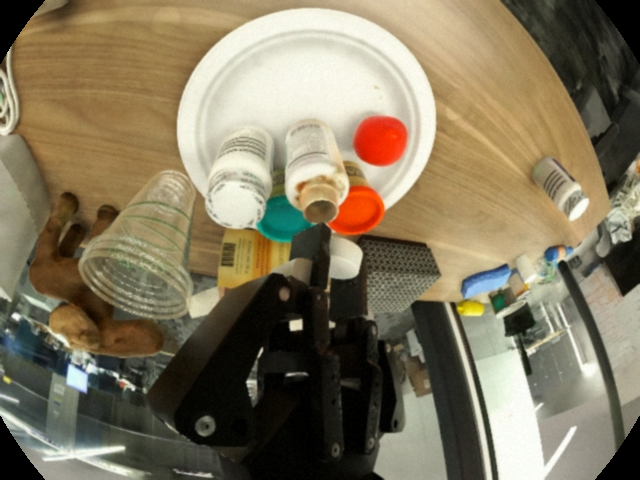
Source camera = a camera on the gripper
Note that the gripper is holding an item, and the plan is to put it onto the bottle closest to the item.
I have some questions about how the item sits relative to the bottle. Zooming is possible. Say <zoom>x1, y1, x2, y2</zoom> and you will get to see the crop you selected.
<zoom>280, 190, 390, 300</zoom>
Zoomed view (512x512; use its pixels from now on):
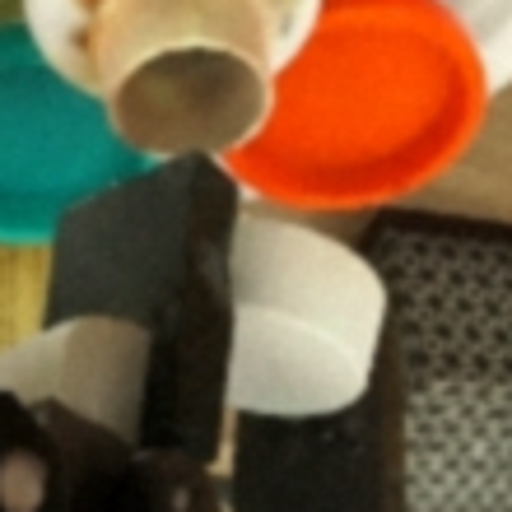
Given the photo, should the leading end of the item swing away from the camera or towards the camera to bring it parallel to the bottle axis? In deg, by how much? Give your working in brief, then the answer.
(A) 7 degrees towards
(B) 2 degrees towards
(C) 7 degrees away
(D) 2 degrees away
If it were straight, the item would be seen about 53° from end-on
It's seen about 60° from end-on
Its back end leans 60 - 53 = 7° away from the camera, so its leading end points towards the camera
Answer: C
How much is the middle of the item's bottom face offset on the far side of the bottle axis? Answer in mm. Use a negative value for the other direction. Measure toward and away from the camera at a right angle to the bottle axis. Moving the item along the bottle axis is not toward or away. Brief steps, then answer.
Leading end at (270, 280), bottle at (190, 104)
Gap along the axis ≈ 24.2 mm
Pushed straight on, it lands at (244, 135)
Its miss has a component of 38.3 px away from the camera
Scale that way ≈ 5.53 px/mm
Offset = 38.3 / 5.53 = 6.9 mm
Answer: +6.9
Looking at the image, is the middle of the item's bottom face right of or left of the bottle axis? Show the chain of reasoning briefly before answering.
Leading end at (270, 280), bottle at (190, 104)
Gap along the axis ≈ 24.2 mm
Pushed straight on, it lands at (244, 135)
Its miss has a component of 49.0 px right
Scale that way ≈ 7.77 px/mm
Offset = 49.0 / 7.77 = 6.3 mm
Answer: Right
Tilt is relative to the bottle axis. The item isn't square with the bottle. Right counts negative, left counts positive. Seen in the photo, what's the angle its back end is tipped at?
20°
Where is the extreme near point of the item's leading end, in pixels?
(258, 214)
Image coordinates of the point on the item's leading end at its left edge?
(159, 263)
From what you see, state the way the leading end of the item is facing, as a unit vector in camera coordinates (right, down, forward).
[0.24, -0.82, 0.51]
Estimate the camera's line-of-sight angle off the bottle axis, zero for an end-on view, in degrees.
44
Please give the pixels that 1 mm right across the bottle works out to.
7.9
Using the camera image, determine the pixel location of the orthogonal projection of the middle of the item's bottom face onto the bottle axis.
(210, 252)
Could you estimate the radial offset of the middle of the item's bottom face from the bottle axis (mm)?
9.4
